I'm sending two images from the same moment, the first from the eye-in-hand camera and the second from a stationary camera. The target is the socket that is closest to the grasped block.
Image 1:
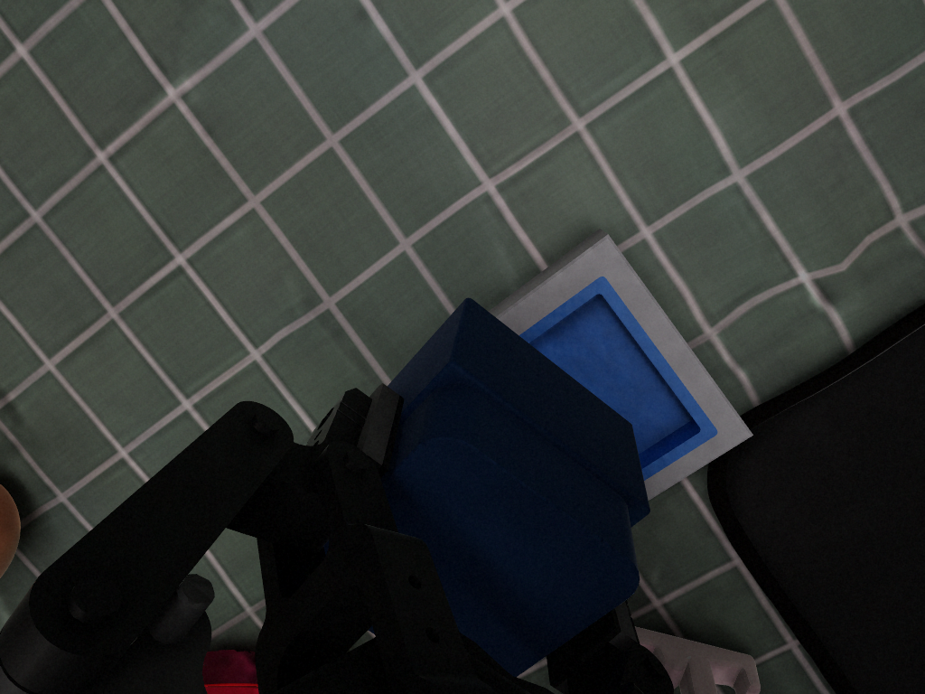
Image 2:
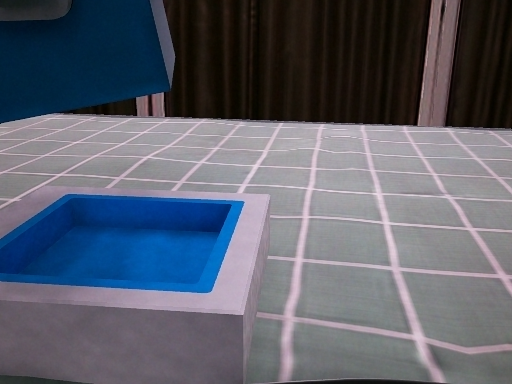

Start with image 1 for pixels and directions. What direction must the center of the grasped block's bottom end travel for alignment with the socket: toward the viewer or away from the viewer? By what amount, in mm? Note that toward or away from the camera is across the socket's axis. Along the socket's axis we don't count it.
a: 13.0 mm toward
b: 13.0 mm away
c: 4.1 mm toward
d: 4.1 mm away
b
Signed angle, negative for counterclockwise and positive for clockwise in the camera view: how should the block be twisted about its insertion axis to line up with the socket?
12°
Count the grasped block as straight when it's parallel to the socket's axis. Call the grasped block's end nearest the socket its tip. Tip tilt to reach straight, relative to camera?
12° away from the camera.
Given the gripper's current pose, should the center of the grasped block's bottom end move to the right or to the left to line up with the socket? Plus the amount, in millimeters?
right, 31.6 mm
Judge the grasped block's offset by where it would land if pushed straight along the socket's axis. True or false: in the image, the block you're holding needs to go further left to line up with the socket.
False
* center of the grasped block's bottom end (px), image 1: (484, 430)
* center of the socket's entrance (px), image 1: (578, 413)
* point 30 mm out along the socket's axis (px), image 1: (586, 445)
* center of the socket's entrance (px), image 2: (122, 232)
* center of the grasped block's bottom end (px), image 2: (87, 87)
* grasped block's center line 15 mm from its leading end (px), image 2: (74, 45)
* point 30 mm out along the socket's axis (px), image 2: (115, 143)
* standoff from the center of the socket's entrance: 43.9 mm
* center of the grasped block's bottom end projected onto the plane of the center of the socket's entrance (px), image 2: (98, 202)
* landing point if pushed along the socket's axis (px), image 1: (489, 385)
